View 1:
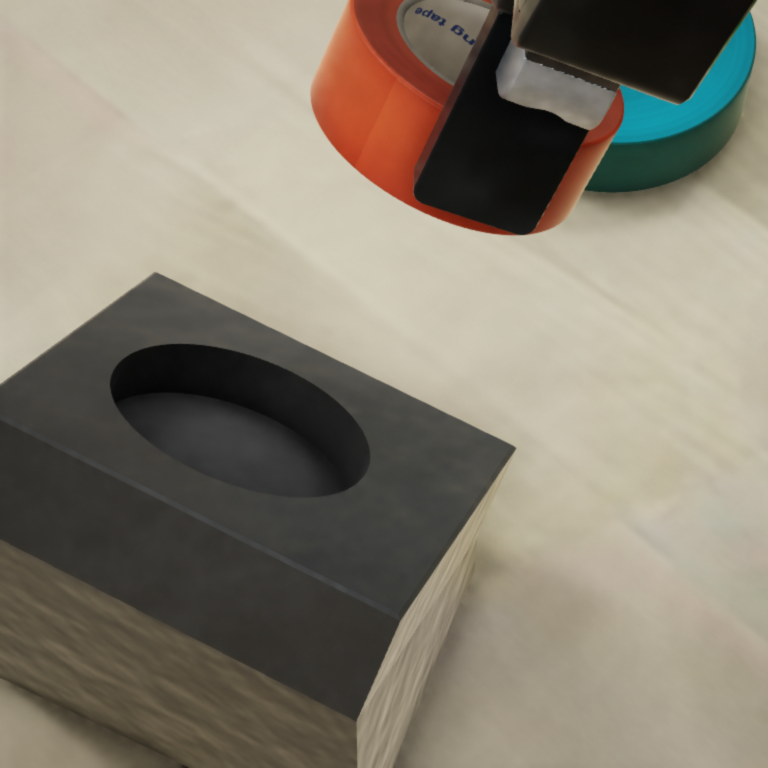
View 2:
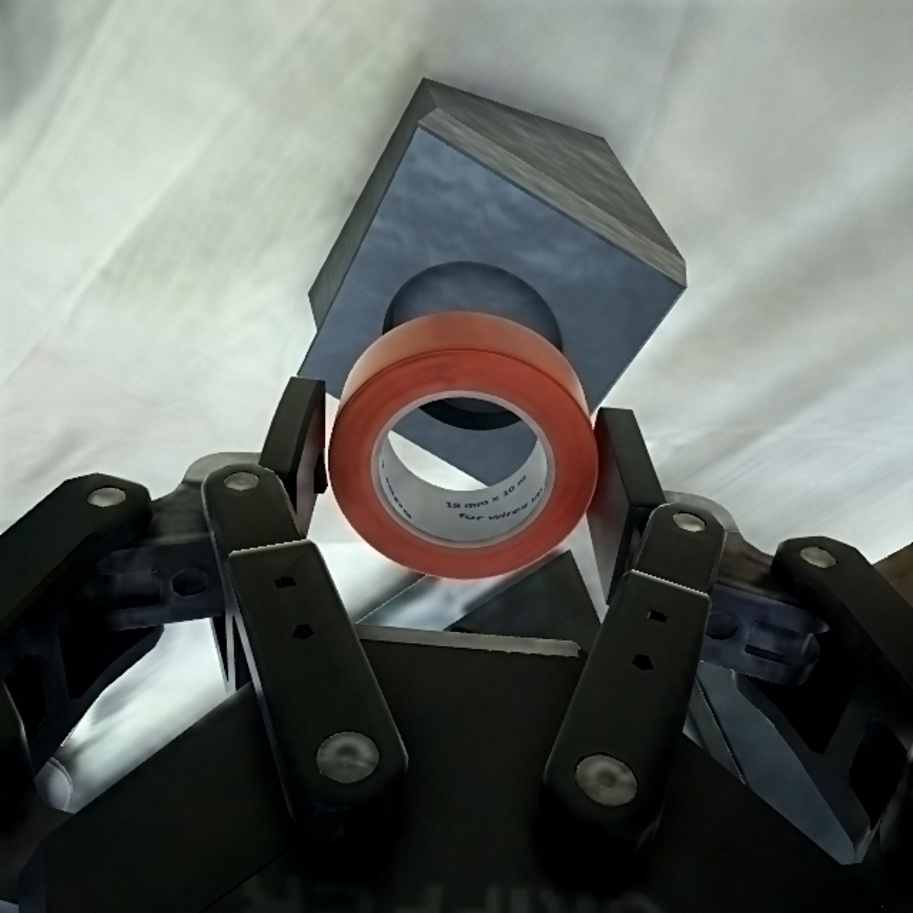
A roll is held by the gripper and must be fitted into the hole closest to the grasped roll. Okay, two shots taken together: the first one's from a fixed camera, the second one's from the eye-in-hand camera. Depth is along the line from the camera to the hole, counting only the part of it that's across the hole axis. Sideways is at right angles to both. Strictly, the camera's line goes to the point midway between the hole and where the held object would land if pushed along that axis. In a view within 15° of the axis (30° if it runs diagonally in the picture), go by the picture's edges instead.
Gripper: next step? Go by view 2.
Tilt the roll's back end 10.1° left and 5.1° away from the camera, pivoting on its leading end. Move the roll 0.6 cm left and 1.7 cm away from the camera. Then guide it straight in.
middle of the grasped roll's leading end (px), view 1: (446, 140)
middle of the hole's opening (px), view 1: (243, 416)
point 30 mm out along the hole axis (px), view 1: (292, 285)
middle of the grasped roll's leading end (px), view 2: (462, 425)
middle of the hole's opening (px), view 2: (470, 349)
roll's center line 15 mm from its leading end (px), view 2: (462, 460)
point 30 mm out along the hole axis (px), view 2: (448, 394)
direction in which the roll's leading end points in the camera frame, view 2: [0.01, -0.50, 0.87]
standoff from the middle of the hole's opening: 7.1 cm
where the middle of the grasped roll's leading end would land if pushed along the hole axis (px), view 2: (513, 308)
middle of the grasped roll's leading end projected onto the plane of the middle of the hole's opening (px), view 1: (316, 464)
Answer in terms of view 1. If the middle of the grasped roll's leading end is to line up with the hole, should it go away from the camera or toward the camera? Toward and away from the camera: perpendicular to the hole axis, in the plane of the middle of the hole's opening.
away
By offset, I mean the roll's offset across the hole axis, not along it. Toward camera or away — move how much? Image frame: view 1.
8 mm away from the camera.
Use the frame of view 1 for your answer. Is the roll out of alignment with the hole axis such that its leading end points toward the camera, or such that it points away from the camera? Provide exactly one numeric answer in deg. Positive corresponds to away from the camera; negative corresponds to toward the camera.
10.5
